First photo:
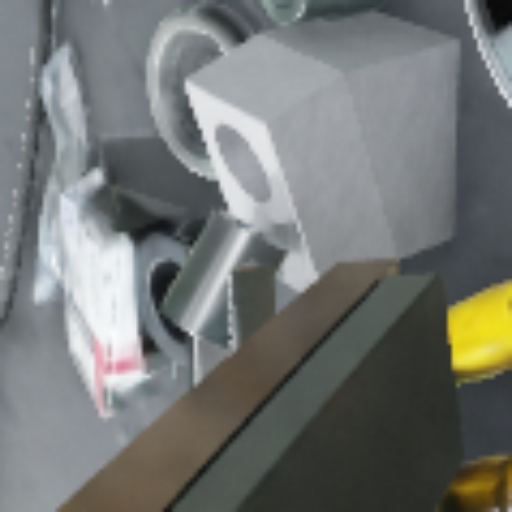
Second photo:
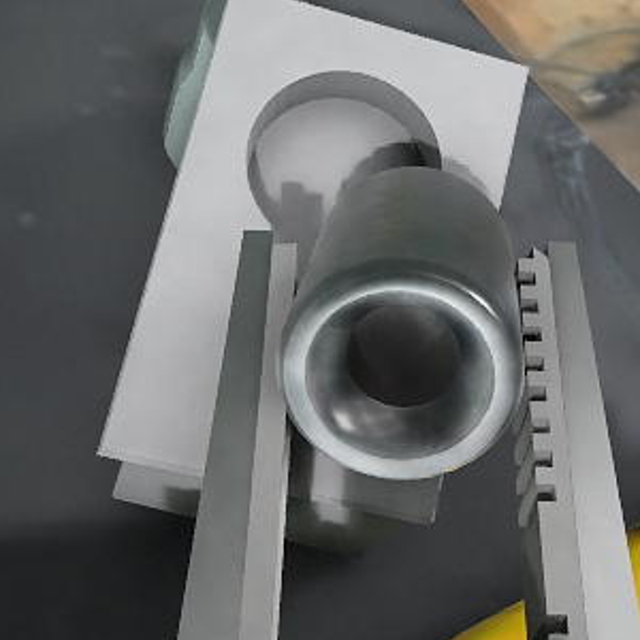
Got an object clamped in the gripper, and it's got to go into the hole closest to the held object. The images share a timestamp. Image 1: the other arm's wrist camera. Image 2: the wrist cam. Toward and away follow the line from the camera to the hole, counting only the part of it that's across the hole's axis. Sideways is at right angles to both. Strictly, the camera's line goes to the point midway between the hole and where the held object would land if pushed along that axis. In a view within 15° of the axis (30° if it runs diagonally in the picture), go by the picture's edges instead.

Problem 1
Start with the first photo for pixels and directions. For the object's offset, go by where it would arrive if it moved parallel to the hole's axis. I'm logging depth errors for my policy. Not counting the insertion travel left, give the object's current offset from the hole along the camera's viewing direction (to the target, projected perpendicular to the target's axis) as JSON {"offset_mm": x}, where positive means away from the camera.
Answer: {"offset_mm": -2.0}
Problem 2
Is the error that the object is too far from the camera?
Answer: No
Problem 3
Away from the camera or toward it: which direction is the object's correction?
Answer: Away from the camera.
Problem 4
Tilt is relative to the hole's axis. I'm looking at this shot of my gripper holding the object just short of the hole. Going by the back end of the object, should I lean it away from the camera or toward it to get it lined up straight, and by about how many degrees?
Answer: Toward the camera, 24°
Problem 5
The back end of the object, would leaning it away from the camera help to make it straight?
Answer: No
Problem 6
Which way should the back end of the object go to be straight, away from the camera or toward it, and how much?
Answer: Toward the camera, 24 degrees.
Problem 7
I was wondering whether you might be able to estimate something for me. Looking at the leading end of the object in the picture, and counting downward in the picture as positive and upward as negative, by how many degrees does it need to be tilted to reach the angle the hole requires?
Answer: +27°
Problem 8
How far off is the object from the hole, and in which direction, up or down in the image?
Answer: 18.8 mm down
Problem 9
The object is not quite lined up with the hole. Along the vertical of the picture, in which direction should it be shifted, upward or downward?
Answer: Upward
